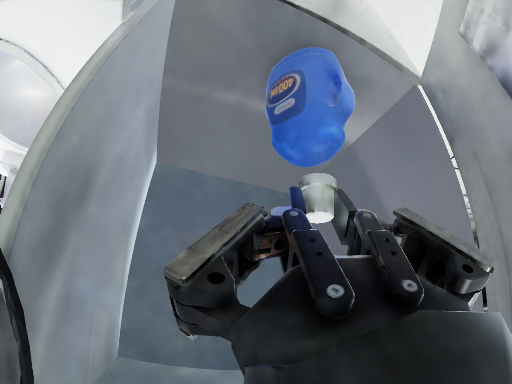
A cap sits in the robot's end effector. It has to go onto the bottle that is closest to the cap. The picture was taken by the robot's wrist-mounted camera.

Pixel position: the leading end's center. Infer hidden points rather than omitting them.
(317, 182)

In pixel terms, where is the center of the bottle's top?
(312, 160)

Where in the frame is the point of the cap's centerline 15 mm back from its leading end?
(317, 203)

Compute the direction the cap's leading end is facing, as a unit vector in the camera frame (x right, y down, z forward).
[0.07, -0.89, 0.45]

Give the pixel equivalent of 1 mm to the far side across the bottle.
0.8

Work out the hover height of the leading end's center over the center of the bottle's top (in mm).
15

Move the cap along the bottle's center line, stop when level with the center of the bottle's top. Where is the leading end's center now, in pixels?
(315, 163)

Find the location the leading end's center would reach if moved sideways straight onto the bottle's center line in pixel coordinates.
(314, 179)

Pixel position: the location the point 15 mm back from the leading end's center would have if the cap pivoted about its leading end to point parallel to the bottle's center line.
(318, 203)

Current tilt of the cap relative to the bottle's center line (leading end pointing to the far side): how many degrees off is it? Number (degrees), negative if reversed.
-1

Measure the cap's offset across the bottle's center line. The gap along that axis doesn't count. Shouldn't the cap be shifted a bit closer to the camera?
Yes

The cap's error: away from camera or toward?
Away from the camera.
